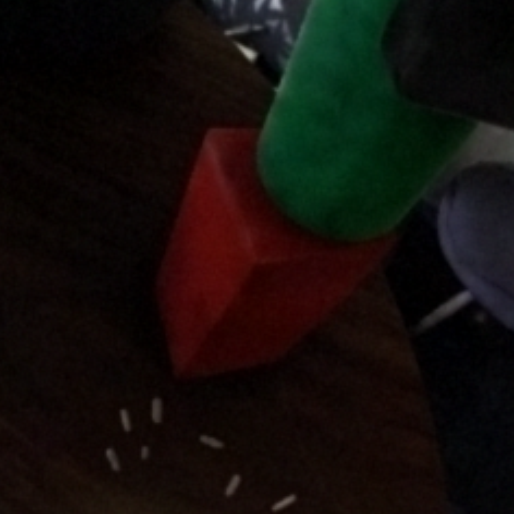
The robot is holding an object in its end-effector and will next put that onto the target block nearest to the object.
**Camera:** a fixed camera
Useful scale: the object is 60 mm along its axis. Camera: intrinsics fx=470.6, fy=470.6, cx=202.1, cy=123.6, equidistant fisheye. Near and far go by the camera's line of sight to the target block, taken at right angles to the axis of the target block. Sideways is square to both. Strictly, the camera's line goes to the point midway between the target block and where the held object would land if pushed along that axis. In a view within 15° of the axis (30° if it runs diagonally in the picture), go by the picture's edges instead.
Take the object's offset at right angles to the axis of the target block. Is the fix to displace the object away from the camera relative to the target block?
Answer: No
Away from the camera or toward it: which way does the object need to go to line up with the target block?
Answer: toward
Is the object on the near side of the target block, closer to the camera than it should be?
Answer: No
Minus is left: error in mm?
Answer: 3 mm
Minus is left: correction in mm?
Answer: -3 mm
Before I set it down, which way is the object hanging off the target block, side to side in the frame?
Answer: Right
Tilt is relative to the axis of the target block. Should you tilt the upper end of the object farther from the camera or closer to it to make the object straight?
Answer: farther
